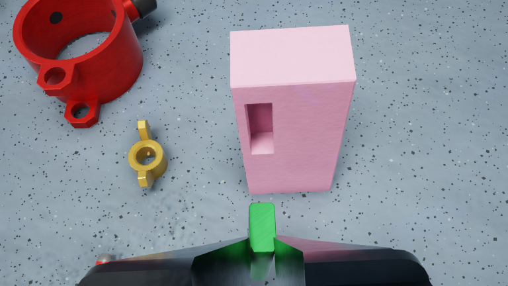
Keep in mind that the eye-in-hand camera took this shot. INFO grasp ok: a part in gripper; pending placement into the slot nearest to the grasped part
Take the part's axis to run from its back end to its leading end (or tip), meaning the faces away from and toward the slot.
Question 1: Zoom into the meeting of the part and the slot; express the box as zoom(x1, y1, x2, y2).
zoom(120, 46, 360, 286)
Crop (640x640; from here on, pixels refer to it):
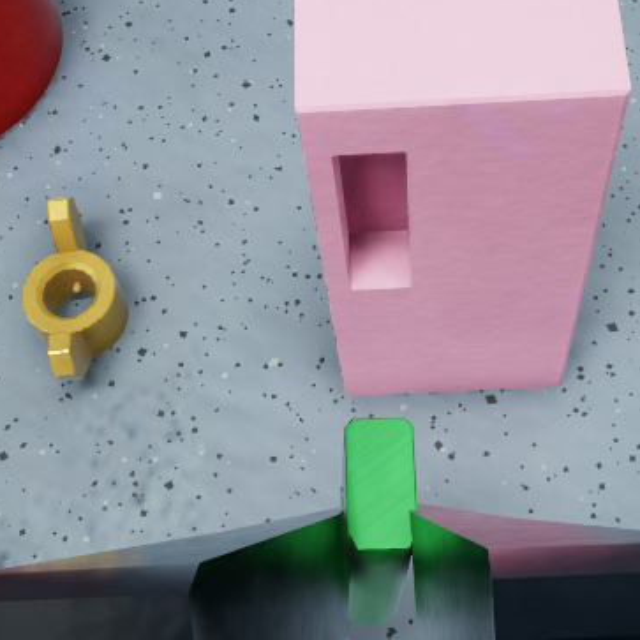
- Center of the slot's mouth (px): [375, 227]
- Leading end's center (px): [372, 467]
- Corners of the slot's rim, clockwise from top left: [331, 155], [406, 151], [411, 287], [349, 290]
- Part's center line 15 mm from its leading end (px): [375, 560]
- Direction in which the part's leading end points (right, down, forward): [-0.03, -0.89, 0.46]
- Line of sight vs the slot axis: 61 degrees
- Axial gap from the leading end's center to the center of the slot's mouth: 43.3 mm
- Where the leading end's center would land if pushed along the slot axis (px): [364, 231]
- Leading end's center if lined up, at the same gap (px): [384, 464]

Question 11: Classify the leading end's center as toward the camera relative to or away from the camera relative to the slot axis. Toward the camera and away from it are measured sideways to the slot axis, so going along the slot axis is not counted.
Away

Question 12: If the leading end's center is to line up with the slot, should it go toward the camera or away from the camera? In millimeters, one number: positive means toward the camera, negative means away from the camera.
1.2

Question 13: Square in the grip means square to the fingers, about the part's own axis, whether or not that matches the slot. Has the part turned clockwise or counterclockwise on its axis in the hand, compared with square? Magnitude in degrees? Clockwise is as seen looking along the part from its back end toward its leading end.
6 degrees clockwise

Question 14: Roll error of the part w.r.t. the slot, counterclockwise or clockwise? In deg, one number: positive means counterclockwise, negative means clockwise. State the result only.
-5

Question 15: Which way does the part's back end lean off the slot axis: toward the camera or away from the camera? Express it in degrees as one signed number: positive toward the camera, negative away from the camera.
0

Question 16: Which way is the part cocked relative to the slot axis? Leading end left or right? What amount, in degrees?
0 degrees
